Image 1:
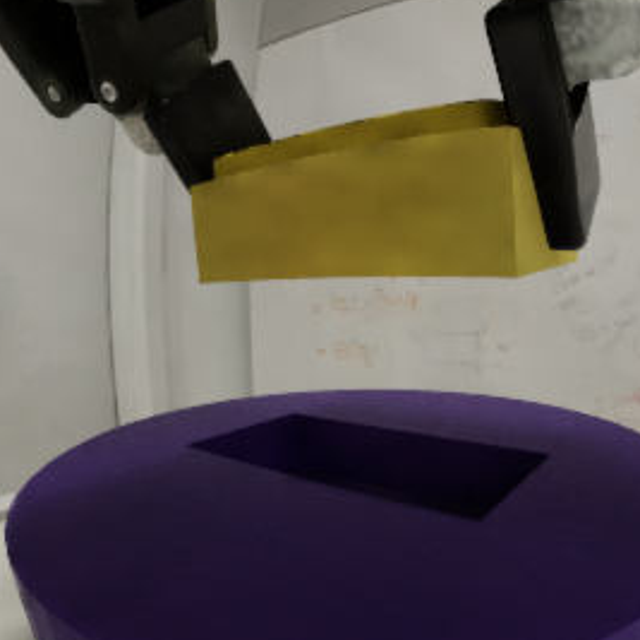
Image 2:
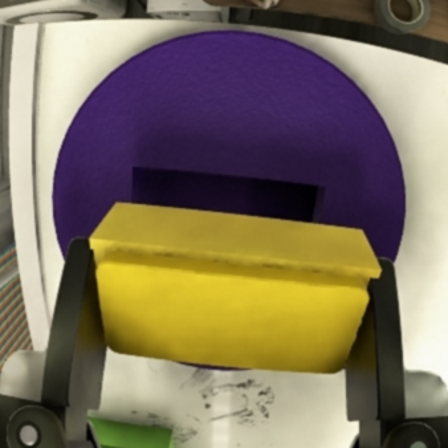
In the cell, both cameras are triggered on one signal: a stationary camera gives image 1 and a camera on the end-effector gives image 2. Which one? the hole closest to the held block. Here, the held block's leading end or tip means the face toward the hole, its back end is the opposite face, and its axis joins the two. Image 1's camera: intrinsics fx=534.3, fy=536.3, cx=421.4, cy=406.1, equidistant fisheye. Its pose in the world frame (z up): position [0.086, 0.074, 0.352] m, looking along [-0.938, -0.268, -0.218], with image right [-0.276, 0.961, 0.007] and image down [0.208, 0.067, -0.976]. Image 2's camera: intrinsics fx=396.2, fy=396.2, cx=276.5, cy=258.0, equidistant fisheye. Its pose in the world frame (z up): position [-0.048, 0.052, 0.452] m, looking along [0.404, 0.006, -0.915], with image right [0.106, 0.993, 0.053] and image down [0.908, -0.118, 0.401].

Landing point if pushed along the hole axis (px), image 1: (379,456)
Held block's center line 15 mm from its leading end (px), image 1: (373,183)
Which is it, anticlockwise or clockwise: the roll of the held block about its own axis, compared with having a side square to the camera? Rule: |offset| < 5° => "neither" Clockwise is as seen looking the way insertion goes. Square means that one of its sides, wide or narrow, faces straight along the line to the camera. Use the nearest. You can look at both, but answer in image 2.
neither
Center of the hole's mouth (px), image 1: (358,451)
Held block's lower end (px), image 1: (378,267)
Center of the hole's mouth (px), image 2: (223,223)
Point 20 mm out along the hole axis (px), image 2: (218,244)
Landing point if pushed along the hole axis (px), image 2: (238,225)
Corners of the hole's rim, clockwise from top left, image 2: (132,166), (325,186), (309,277), (131,259)
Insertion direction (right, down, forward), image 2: [-0.05, -0.40, 0.91]
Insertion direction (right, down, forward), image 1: [-0.01, 0.98, 0.22]
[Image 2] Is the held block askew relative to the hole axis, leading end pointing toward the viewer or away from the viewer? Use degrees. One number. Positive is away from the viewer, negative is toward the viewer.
-7.5
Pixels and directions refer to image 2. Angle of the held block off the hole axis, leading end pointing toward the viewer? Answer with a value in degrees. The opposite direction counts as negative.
7.5
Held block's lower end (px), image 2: (233,268)
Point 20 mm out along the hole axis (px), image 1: (356,348)
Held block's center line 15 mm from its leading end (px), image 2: (230,302)
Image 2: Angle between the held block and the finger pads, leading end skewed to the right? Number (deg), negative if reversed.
1.4
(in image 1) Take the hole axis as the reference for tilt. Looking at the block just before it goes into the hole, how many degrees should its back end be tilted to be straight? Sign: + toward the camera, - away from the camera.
-6.3°
